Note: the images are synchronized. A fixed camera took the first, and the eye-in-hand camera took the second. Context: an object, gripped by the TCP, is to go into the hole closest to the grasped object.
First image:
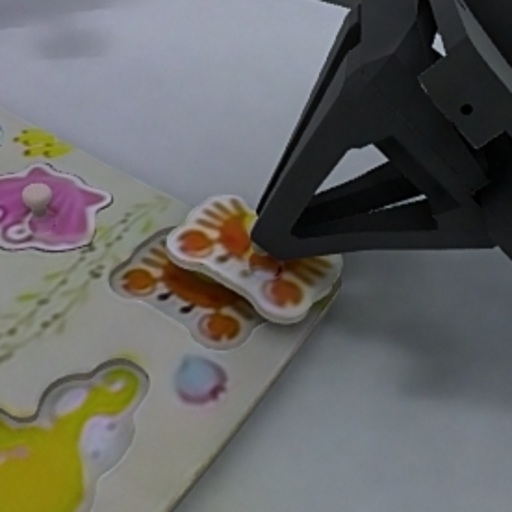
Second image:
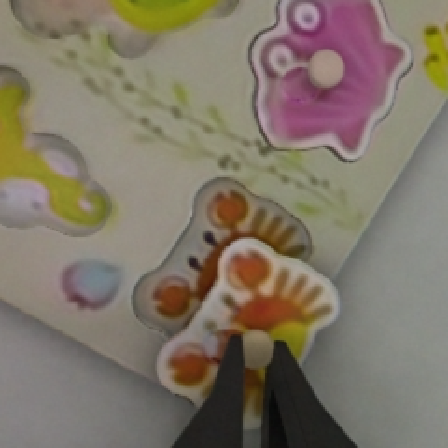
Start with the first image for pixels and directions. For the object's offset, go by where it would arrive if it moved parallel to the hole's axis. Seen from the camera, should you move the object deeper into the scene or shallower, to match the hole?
Shallower
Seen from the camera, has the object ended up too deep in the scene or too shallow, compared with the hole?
Too deep
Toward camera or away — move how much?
7.6 mm toward the camera.
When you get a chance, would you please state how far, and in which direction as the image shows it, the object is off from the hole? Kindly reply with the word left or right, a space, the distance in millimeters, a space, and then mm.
right 19.3 mm
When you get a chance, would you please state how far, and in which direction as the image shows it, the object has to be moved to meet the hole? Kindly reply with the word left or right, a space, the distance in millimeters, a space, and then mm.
left 19.3 mm
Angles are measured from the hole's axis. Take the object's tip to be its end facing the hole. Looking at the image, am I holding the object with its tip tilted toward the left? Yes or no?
Yes
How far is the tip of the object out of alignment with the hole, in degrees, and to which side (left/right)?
5 degrees, left
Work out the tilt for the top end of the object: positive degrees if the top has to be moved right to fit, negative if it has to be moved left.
-5°
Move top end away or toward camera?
away
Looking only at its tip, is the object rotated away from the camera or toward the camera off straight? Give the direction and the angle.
Away from the camera, 2°
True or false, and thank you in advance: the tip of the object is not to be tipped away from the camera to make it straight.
True
